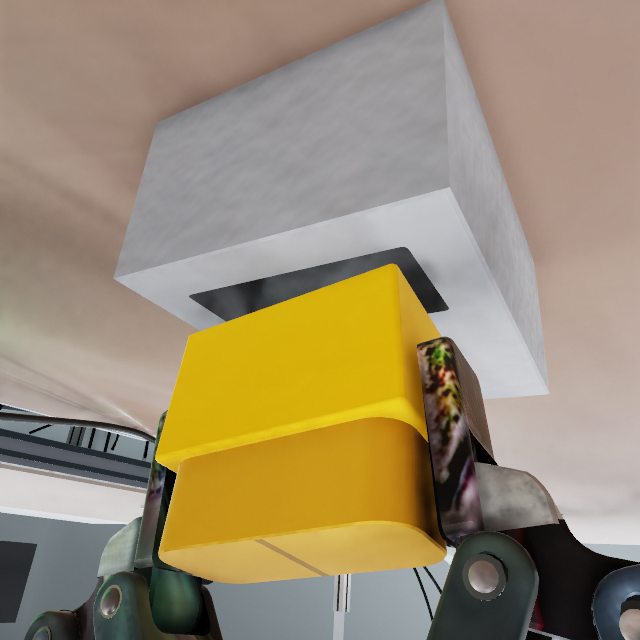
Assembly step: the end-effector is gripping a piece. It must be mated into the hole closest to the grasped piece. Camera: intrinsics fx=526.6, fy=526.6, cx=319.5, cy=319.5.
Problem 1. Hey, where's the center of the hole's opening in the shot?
(316, 302)
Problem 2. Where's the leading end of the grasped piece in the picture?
(312, 336)
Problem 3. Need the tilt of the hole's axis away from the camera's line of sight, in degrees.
63
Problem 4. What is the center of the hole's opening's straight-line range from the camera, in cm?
14.6 cm
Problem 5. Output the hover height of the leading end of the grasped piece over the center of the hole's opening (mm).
10.0
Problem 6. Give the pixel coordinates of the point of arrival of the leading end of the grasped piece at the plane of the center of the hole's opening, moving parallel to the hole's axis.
(315, 303)
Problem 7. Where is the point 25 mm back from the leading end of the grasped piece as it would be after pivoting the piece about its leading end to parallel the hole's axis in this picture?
(304, 427)
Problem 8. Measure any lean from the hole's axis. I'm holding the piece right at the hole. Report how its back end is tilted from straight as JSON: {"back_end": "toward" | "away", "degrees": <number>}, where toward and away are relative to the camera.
{"back_end": "toward", "degrees": 14}
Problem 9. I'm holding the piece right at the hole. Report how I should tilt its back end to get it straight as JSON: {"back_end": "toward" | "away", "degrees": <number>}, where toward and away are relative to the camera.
{"back_end": "away", "degrees": 14}
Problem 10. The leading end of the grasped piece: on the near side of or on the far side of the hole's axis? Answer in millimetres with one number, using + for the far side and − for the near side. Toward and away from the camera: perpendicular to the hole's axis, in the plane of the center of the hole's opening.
0.8
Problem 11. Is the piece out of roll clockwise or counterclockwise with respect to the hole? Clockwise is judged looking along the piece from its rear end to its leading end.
counterclockwise
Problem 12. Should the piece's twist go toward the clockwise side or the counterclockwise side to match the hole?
clockwise
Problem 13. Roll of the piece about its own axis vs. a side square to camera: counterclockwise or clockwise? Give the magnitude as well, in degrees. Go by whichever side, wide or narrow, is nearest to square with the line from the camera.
33° counterclockwise
